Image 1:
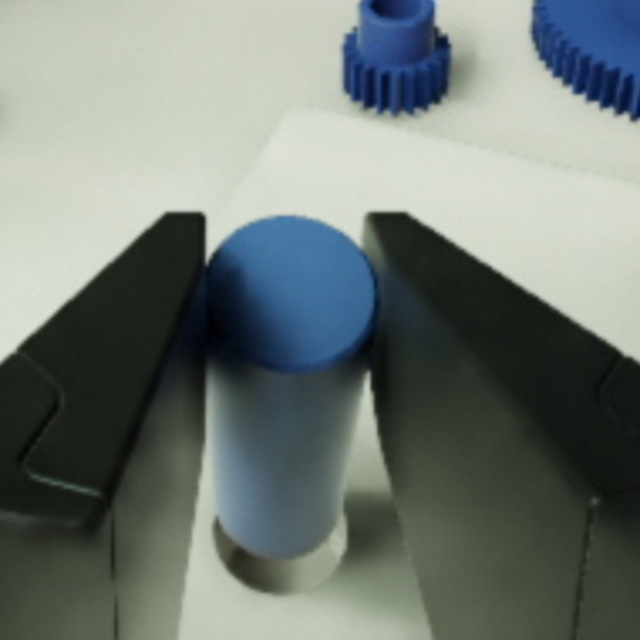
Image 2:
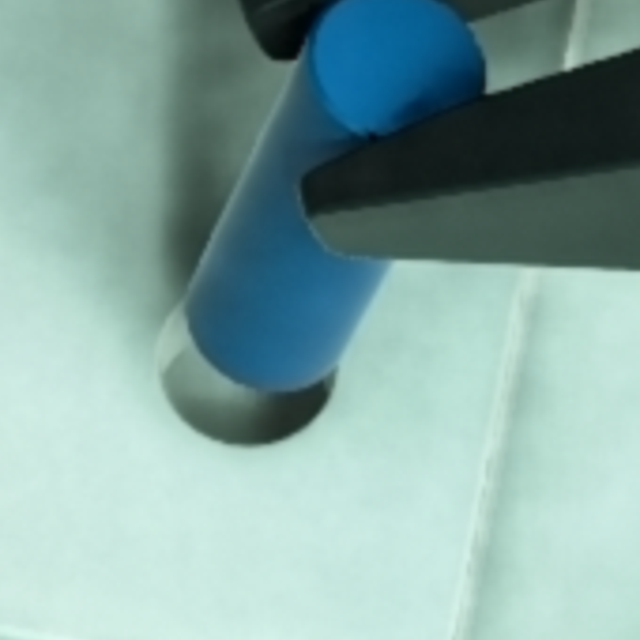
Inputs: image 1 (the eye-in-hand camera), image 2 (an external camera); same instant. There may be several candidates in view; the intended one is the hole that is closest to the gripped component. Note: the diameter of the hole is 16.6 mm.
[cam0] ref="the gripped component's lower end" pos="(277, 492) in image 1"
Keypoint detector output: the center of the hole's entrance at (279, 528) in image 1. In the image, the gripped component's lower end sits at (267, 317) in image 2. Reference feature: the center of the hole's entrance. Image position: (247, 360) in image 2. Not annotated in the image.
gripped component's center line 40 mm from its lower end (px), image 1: (287, 335)
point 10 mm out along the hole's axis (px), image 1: (276, 483)
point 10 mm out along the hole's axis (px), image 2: (251, 323)
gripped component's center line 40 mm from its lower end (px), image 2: (372, 113)
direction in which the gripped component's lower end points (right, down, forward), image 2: [-0.23, 0.43, 0.87]
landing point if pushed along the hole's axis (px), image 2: (262, 356)
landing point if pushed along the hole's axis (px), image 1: (280, 540)
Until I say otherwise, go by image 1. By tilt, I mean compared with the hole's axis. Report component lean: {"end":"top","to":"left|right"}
{"end":"top","to":"right"}
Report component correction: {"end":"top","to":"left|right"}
{"end":"top","to":"left"}
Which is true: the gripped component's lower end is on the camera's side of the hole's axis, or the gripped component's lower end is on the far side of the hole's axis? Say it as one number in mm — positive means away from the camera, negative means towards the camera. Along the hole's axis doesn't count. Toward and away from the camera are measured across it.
-1.5
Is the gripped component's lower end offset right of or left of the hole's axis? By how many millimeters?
0.0 mm
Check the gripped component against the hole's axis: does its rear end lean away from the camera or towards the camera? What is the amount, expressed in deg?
towards, 12 degrees
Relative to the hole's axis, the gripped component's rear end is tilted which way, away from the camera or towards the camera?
towards
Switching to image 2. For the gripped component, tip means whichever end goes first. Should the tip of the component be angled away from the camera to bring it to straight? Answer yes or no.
yes
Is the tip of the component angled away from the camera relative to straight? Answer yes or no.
no
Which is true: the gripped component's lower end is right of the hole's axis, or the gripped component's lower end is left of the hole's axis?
right
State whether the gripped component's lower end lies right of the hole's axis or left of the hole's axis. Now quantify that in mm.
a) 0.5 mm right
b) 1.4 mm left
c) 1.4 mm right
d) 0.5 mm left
c
